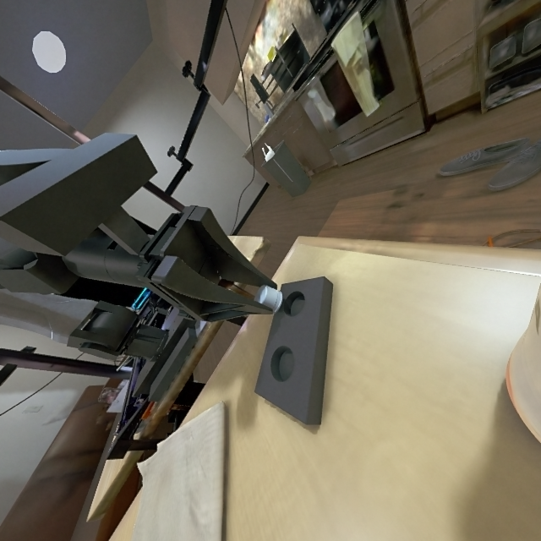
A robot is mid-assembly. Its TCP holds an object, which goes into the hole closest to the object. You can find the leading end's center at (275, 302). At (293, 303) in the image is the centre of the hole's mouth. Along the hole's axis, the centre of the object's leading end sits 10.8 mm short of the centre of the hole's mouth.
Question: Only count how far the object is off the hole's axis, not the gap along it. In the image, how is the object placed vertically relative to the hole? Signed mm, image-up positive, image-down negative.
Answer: -10.8 mm
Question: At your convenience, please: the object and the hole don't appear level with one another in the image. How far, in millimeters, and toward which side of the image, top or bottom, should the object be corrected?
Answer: Toward the top, 10.8 mm
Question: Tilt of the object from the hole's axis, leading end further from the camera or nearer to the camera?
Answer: nearer
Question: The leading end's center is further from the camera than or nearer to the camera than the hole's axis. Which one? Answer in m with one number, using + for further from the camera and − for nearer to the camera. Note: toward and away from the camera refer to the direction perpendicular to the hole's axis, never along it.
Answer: 0.0193
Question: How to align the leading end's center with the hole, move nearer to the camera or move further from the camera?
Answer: nearer
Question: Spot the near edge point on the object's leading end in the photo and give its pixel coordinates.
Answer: (280, 306)
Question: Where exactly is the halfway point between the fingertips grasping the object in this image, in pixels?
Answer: (275, 298)
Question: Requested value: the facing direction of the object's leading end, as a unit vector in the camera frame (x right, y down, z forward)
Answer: [0.82, 0.42, 0.37]
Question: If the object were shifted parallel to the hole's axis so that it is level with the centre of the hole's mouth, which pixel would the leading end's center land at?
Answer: (280, 305)
